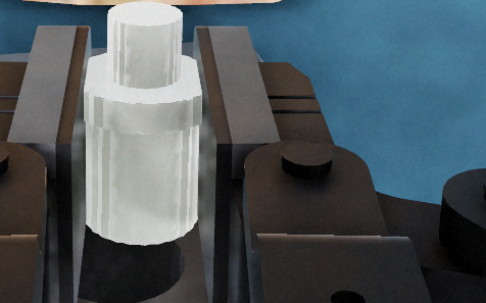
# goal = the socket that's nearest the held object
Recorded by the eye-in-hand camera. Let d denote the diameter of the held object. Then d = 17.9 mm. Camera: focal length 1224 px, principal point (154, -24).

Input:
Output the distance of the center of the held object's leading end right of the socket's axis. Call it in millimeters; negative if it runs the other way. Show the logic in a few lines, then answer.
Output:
Leading end at (140, 219), socket at (115, 260)
Gap along the axis ≈ 10.1 mm
Pushed straight in, it lands at (137, 284)
Its miss has a component of 23.1 px right
Scale that way ≈ 7.51 px/mm
Offset = 23.1 / 7.51 = 3.1 mm
=> 3.1

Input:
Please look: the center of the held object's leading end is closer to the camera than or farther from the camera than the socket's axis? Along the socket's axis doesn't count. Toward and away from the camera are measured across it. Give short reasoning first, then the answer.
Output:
Leading end at (140, 219), socket at (115, 260)
Gap along the axis ≈ 10.1 mm
Pushed straight in, it lands at (137, 284)
Its miss has a component of 23.1 px closer to the camera
Scale that way ≈ 4.54 px/mm
Offset = 23.1 / 4.54 = 5.1 mm
=> closer

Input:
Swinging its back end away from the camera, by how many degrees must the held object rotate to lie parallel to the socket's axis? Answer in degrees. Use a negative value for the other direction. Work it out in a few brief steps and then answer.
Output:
If it were straight, the held object would be seen about 56° from end-on
It's seen about 61° from end-on
Its back end leans 61 - 56 = 5° farther from the camera, so its leading end points closer to the camera
=> -5
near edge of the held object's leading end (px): (139, 248)
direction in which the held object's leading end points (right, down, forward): [-0.03, 0.95, 0.30]
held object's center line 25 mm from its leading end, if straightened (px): (146, 42)
